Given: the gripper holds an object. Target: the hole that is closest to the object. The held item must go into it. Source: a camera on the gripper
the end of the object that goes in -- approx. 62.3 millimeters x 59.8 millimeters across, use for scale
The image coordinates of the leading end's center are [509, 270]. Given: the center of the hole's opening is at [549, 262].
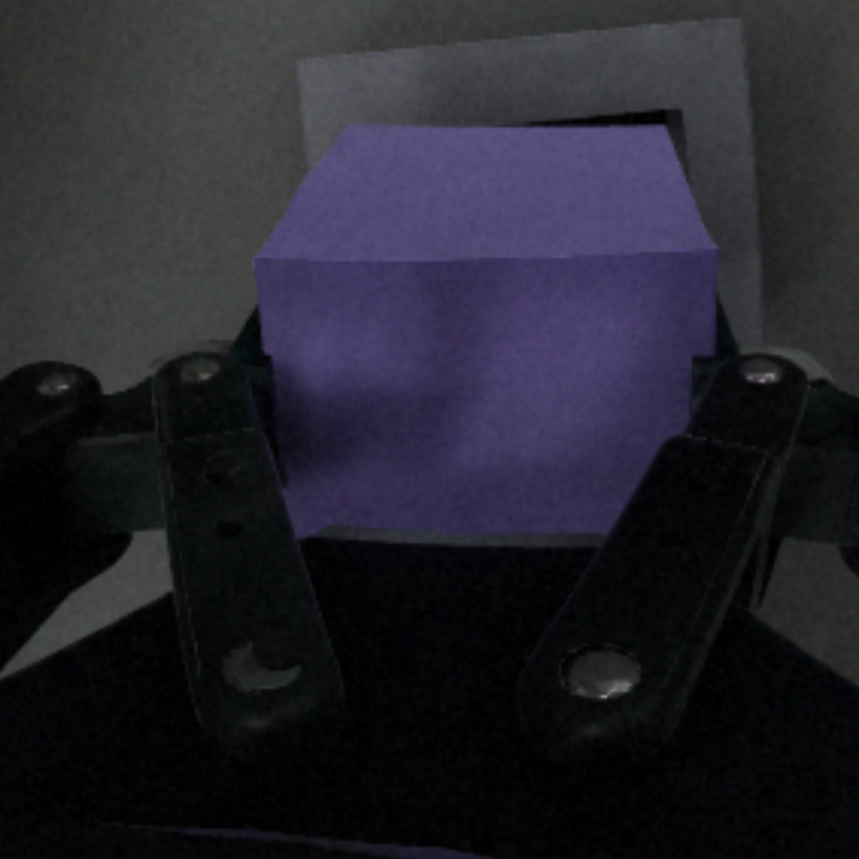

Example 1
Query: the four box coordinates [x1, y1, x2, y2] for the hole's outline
[388, 106, 708, 406]
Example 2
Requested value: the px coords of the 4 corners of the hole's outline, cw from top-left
[388, 135], [689, 106], [708, 381], [420, 406]
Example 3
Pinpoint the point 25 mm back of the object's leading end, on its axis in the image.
[502, 327]
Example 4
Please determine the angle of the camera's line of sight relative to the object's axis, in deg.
24
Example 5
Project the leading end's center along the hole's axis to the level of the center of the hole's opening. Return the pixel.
[513, 249]
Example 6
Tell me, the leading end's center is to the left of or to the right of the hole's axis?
Left
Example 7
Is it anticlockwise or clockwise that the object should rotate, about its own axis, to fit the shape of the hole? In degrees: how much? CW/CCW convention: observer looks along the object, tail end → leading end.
5° anticlockwise
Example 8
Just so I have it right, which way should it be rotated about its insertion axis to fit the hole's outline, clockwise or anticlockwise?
Anticlockwise
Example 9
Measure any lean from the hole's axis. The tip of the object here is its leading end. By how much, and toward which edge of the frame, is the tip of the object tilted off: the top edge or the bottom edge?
9° toward the top edge
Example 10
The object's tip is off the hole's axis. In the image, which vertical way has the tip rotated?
Up
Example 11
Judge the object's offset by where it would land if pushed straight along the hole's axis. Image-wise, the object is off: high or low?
High
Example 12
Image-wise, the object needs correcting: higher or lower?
Lower
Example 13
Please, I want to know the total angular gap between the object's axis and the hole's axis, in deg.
9
